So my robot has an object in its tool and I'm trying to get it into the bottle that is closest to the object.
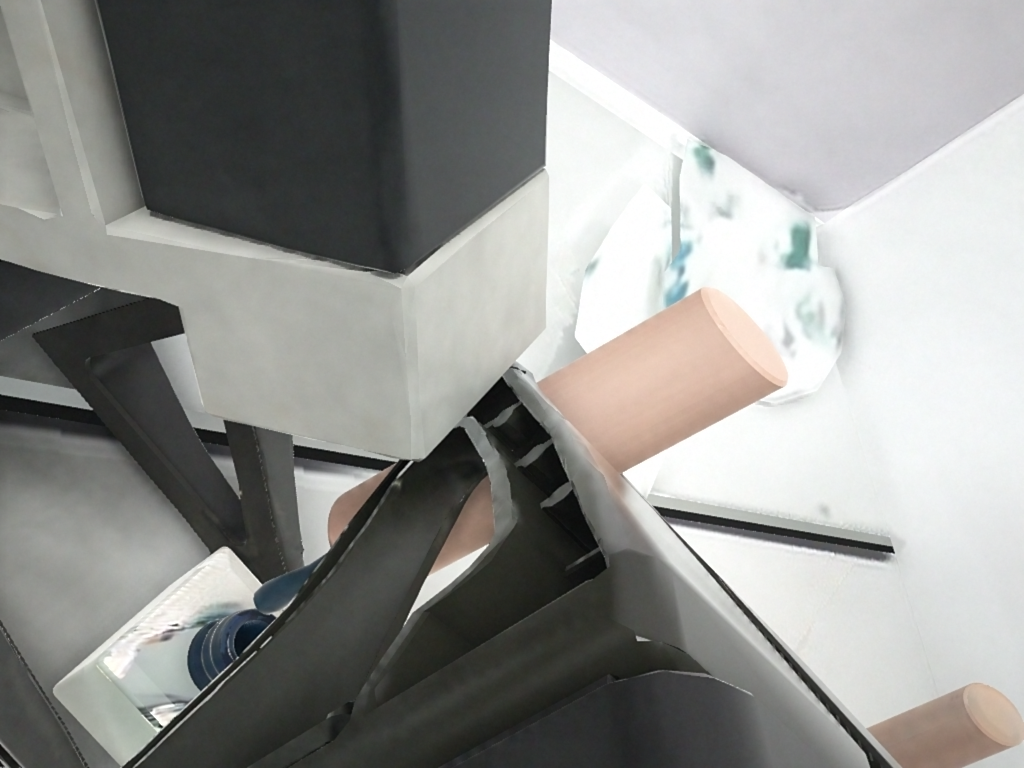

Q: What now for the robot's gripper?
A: Tilt the object's back end 13° toward the camera, pivoting on its leading end. Shift the object 5.2 mm down in the image and 1.9 mm away from the camera. Then push it straight in.
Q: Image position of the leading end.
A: [261, 603]
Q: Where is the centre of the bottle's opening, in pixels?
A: [258, 642]
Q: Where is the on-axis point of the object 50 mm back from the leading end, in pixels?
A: [504, 468]
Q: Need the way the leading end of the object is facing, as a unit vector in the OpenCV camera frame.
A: [-0.74, 0.45, 0.49]
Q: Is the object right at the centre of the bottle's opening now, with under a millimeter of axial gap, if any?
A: no
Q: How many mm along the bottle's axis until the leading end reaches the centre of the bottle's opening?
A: 10.3 mm
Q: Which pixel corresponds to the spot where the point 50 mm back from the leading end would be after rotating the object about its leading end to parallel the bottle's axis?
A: [446, 493]
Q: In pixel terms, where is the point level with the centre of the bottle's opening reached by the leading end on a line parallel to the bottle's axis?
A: [233, 619]
